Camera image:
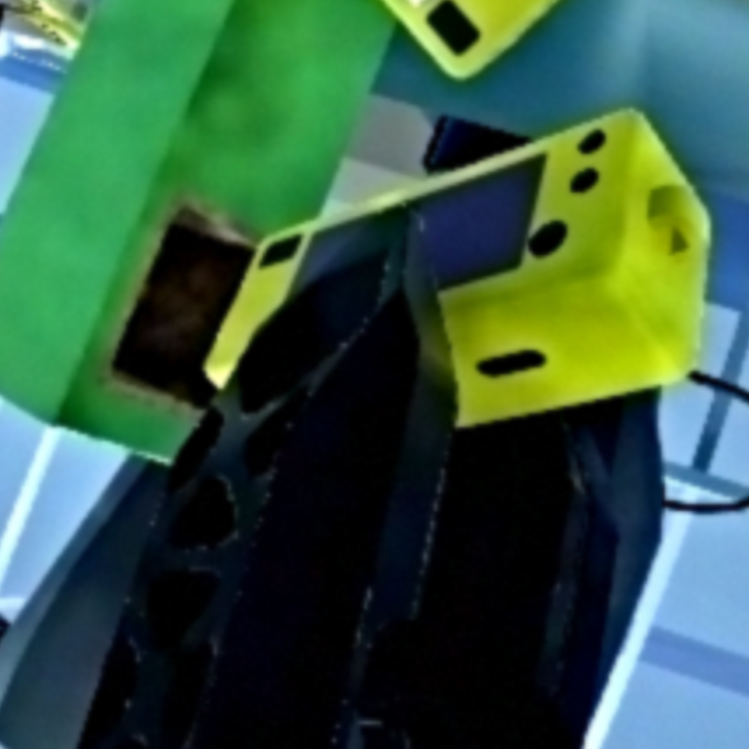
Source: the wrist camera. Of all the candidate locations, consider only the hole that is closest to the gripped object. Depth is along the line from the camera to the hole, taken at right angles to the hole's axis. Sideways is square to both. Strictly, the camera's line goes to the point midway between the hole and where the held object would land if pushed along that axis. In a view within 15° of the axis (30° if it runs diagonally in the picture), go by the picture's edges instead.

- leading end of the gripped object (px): [274, 346]
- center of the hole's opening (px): [194, 312]
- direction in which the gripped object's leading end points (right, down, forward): [-0.74, 0.32, 0.60]
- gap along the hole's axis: 23.1 mm
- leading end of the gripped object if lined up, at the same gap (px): [297, 350]
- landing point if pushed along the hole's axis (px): [171, 308]
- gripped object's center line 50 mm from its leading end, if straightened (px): [580, 452]
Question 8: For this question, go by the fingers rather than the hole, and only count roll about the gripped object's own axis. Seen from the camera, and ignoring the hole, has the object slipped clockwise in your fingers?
Yes
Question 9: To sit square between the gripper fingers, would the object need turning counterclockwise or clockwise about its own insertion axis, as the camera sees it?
Counterclockwise
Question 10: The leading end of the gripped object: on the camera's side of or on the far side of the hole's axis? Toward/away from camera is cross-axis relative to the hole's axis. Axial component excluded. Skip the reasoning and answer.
camera's side
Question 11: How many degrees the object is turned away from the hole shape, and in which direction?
22° clockwise
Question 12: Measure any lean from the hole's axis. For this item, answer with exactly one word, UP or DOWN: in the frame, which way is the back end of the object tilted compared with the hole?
UP
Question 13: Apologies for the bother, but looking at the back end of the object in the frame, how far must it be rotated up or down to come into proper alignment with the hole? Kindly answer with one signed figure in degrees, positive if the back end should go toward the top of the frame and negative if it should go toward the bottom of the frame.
-25°
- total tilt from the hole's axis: 25°
